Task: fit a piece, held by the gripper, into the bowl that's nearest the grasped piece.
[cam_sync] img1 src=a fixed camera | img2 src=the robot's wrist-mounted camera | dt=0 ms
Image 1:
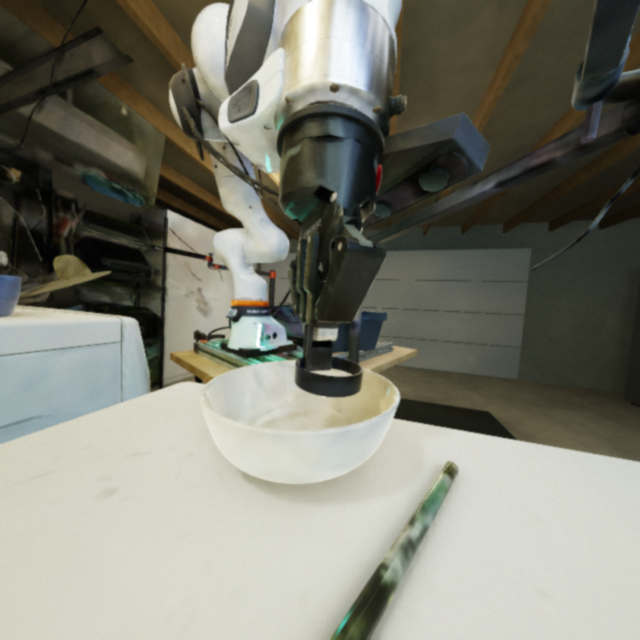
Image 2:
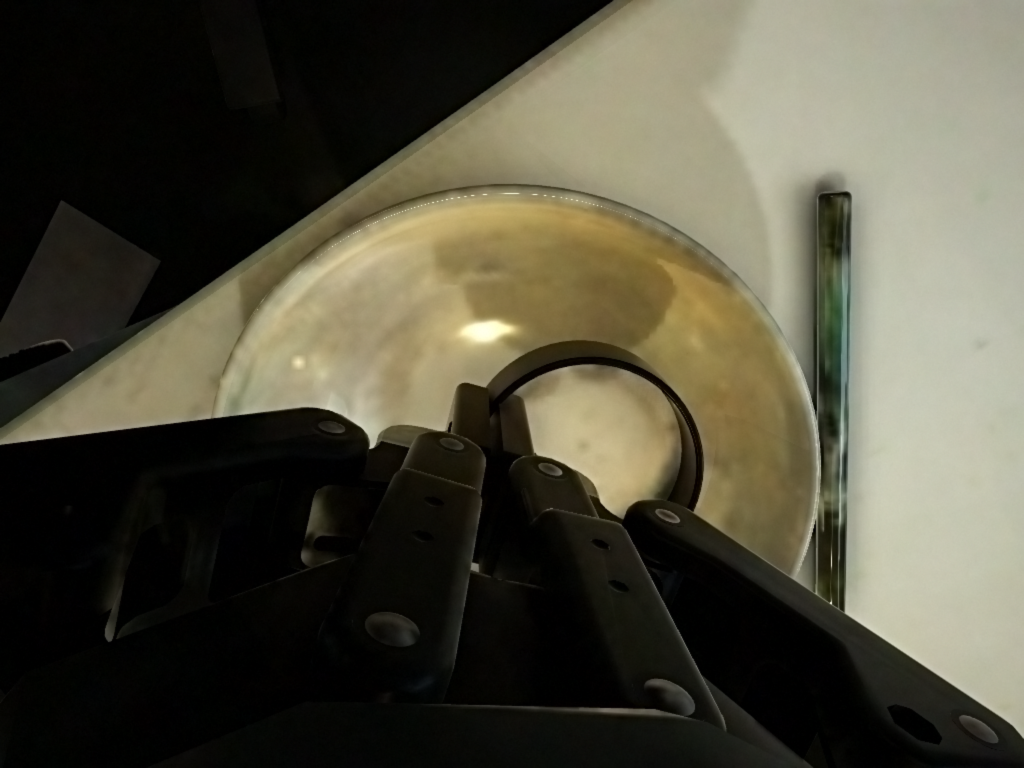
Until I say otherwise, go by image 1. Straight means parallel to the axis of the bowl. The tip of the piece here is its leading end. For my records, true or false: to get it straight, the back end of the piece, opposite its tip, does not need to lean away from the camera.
False
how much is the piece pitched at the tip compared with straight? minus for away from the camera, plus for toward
-2°
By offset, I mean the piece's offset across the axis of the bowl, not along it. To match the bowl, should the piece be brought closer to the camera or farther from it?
Farther
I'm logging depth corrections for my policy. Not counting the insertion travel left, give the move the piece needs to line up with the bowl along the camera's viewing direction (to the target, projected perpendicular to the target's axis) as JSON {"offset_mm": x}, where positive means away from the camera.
{"offset_mm": 3.2}
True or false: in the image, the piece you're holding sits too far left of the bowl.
False
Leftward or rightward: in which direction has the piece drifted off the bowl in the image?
Rightward
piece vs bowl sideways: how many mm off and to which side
19.3 mm, right
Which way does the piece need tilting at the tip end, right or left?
Right
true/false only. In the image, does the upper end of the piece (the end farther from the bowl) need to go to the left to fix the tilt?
true
